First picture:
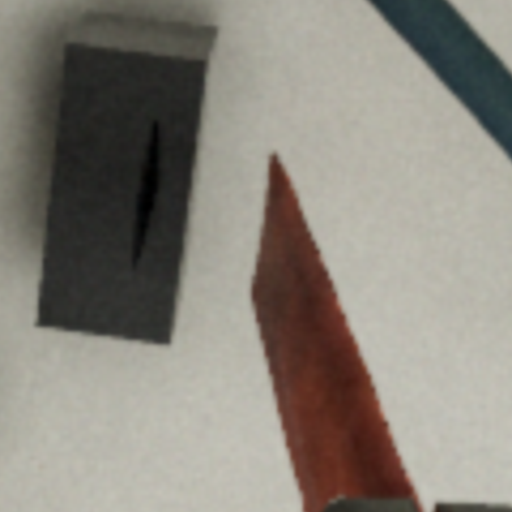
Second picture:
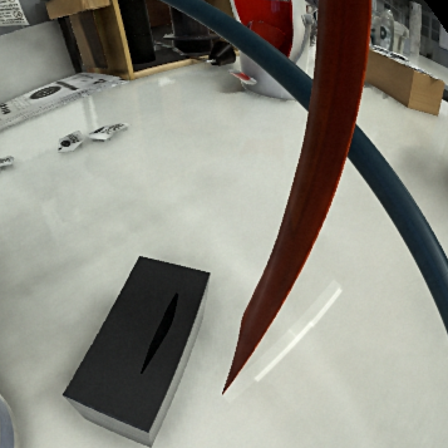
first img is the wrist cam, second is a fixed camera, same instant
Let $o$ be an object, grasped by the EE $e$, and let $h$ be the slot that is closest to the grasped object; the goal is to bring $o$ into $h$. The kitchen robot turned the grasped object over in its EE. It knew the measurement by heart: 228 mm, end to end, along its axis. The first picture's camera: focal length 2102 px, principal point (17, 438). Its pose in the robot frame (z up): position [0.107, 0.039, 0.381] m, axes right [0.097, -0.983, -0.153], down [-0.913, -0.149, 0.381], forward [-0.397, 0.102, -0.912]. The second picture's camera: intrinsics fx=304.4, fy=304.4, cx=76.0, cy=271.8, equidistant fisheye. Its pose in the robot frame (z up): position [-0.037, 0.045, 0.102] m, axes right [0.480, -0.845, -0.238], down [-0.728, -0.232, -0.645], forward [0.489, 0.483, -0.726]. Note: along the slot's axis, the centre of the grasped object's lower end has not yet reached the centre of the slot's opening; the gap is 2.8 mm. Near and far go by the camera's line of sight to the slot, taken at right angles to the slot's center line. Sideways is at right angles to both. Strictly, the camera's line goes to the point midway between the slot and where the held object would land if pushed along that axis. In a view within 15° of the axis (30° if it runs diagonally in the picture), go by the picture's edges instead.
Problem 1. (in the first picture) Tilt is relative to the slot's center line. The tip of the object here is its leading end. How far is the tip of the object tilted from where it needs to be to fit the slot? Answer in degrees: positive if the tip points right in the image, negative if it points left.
-4°
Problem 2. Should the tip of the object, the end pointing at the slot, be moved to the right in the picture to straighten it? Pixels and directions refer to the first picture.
Yes
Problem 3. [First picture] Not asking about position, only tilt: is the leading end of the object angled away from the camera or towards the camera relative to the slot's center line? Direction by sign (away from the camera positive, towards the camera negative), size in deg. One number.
8
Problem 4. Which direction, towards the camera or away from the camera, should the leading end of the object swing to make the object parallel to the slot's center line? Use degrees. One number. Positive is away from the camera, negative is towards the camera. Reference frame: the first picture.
-8
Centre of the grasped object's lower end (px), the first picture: (262, 223)
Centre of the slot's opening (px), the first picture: (146, 196)
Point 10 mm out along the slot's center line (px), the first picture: (141, 213)
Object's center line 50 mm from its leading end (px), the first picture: (281, 282)
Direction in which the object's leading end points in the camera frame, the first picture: [0.06, -0.27, 0.96]
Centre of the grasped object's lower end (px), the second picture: (235, 351)
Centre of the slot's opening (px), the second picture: (162, 331)
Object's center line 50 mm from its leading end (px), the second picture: (316, 161)
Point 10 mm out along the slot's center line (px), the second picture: (162, 311)
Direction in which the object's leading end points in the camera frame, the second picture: [0.10, 0.71, 0.70]
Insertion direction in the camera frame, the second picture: [0.24, 0.64, 0.73]
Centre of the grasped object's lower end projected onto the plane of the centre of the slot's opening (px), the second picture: (233, 355)
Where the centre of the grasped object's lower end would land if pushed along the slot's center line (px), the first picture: (263, 218)
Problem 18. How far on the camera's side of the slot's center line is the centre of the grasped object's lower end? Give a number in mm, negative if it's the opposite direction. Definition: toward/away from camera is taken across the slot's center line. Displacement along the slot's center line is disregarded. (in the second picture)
3.4
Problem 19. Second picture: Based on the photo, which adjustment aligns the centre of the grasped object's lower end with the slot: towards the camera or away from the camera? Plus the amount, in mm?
Away, 3.4 mm
